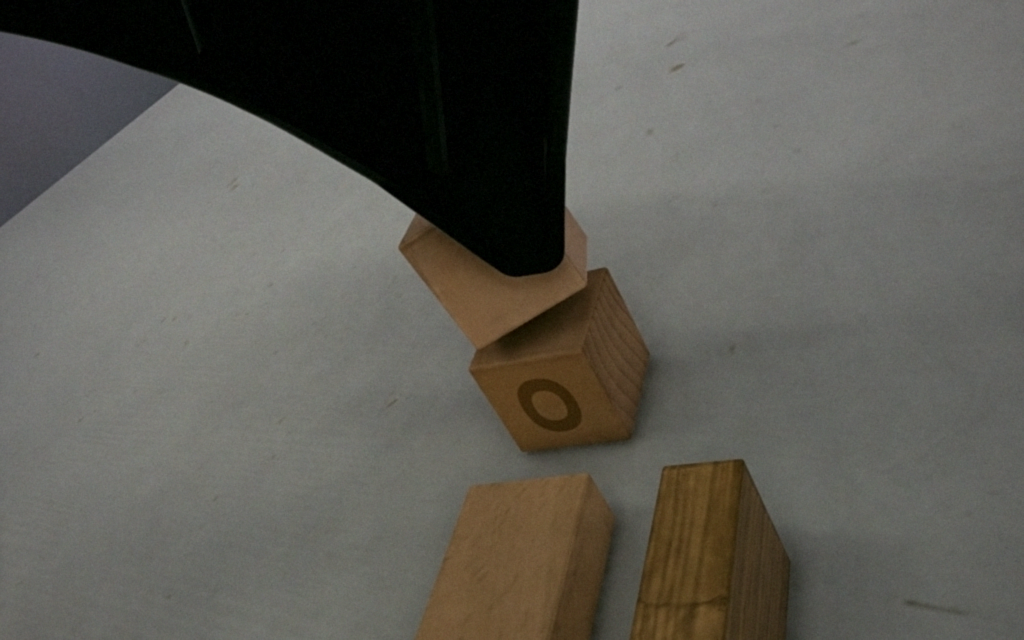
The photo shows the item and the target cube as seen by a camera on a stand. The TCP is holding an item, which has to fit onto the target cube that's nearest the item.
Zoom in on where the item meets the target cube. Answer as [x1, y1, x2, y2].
[360, 160, 650, 450]
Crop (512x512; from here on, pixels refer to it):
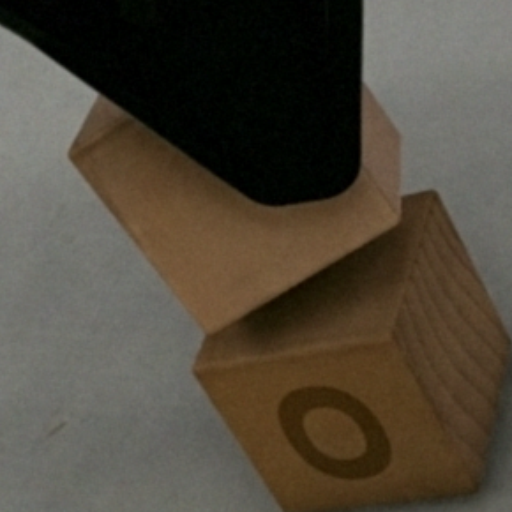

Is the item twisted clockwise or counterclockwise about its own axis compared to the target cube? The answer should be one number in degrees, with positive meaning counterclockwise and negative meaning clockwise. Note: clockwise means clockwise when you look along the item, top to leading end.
18

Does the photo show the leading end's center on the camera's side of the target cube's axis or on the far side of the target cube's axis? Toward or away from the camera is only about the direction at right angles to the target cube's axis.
far side

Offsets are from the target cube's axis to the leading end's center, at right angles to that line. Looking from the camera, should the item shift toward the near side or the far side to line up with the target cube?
Near side

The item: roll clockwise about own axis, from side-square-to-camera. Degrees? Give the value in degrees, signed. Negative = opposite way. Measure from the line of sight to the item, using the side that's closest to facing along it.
16

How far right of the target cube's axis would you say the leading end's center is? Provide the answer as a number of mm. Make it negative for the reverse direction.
2.3

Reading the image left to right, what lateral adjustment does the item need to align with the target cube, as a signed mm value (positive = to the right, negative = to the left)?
-2.3 mm

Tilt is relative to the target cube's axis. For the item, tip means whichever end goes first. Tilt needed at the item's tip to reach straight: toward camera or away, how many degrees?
Away, 13°

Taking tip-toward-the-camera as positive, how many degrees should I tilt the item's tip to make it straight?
-13 degrees

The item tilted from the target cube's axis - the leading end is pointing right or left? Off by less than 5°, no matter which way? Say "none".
right

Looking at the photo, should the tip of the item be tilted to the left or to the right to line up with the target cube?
To the left.

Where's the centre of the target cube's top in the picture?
(314, 276)

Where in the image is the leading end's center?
(309, 234)

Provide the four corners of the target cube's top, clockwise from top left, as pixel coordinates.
(247, 225), (438, 184), (392, 336), (185, 371)

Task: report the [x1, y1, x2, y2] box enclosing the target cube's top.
[185, 184, 438, 371]

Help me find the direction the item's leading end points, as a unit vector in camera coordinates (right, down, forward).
[0.57, 0.76, 0.31]

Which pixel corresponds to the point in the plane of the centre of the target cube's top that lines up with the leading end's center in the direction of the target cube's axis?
(326, 263)
